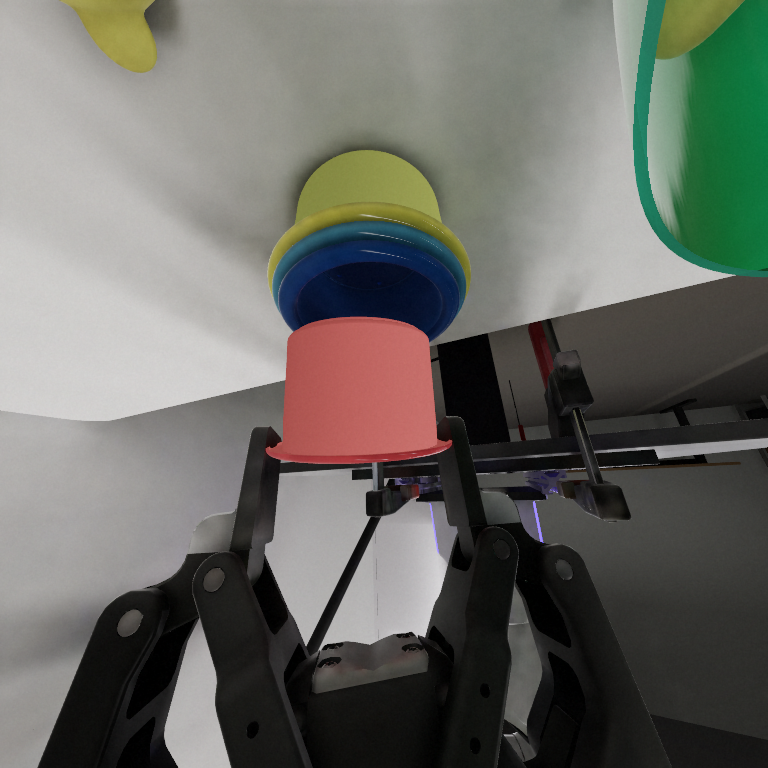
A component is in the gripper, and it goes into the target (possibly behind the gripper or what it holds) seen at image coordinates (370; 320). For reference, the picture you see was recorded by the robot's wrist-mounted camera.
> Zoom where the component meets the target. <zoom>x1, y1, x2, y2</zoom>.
<zoom>220, 170, 540, 490</zoom>
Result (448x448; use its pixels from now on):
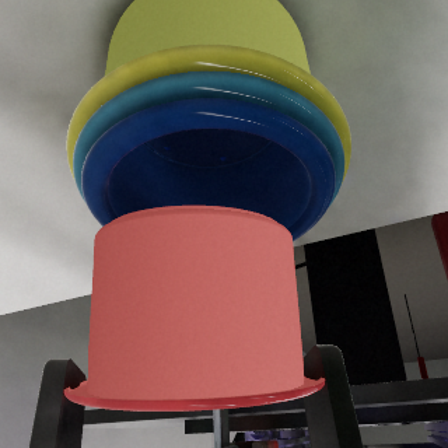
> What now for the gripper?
Tilt the component's tail end 14° closer to the camera, pivoting on its leading end. Shift the component 5 mm right. Then push it straight in.
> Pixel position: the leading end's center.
[195, 236]
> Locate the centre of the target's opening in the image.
[211, 210]
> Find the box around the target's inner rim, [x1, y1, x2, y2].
[103, 130, 315, 257]
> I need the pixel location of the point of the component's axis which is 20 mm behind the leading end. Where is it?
[197, 304]
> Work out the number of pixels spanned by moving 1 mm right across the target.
3.3
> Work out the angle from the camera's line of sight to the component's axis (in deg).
74
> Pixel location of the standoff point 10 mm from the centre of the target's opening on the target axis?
[212, 239]
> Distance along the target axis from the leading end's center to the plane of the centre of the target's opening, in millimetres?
9 mm
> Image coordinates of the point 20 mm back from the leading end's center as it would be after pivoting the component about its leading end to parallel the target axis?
[196, 300]
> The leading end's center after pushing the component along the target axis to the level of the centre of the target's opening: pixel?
[195, 210]
